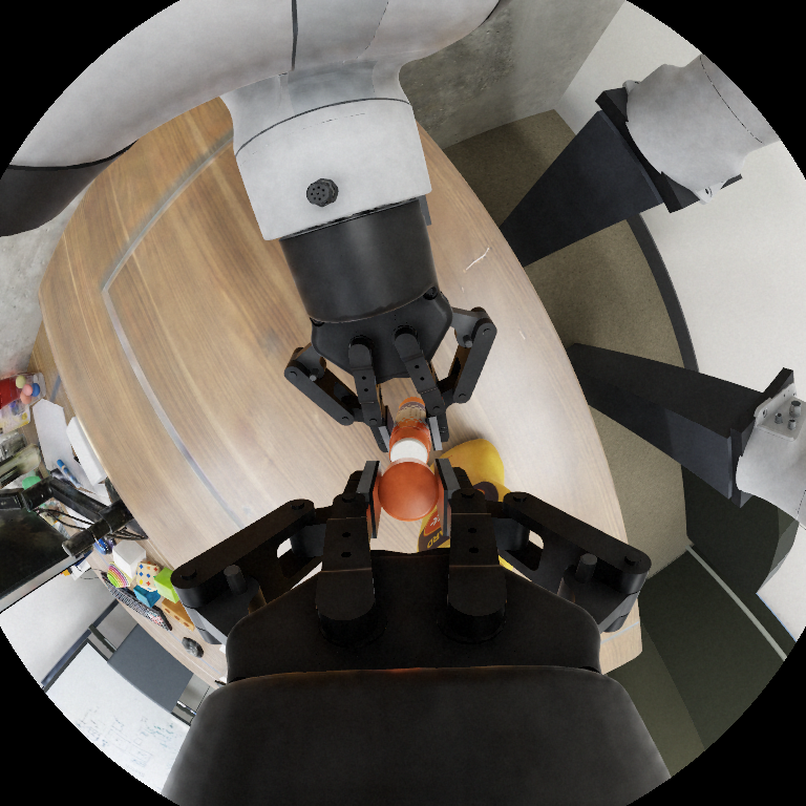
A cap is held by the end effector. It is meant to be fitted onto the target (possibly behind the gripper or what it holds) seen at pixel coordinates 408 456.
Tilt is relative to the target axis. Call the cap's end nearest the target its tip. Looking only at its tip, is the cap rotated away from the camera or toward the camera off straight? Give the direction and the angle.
Away from the camera, 20.3°
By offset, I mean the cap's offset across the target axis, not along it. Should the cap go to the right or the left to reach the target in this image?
The left
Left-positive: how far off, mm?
-1.6 mm
